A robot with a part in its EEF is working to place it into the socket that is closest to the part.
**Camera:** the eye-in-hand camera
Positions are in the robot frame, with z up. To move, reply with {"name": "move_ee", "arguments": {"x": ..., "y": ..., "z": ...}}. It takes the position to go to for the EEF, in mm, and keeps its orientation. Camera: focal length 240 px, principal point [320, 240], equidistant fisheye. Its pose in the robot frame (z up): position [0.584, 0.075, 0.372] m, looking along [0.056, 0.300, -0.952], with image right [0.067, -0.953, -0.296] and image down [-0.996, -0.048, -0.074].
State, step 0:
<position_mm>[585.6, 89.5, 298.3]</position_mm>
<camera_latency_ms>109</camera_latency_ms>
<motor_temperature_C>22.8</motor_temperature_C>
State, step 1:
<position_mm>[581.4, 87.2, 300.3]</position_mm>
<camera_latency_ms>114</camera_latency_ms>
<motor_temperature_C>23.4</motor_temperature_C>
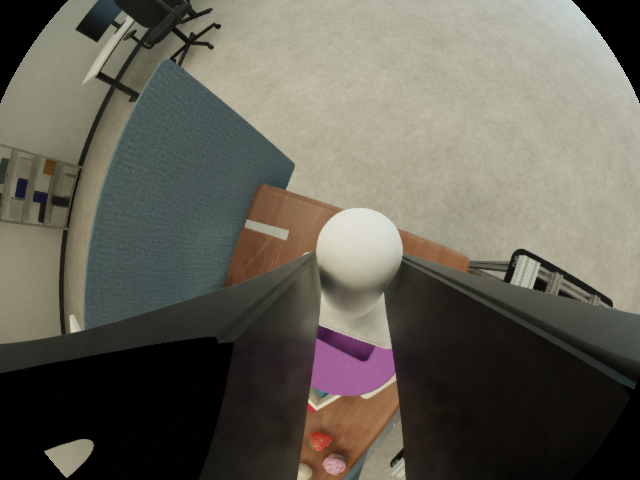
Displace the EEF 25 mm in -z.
{"name": "move_ee", "arguments": {"x": 581.4, "y": 87.2, "z": 275.3}}
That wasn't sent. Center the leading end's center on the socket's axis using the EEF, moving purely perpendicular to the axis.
{"name": "move_ee", "arguments": {"x": 589.9, "y": 103.1, "z": 294.4}}
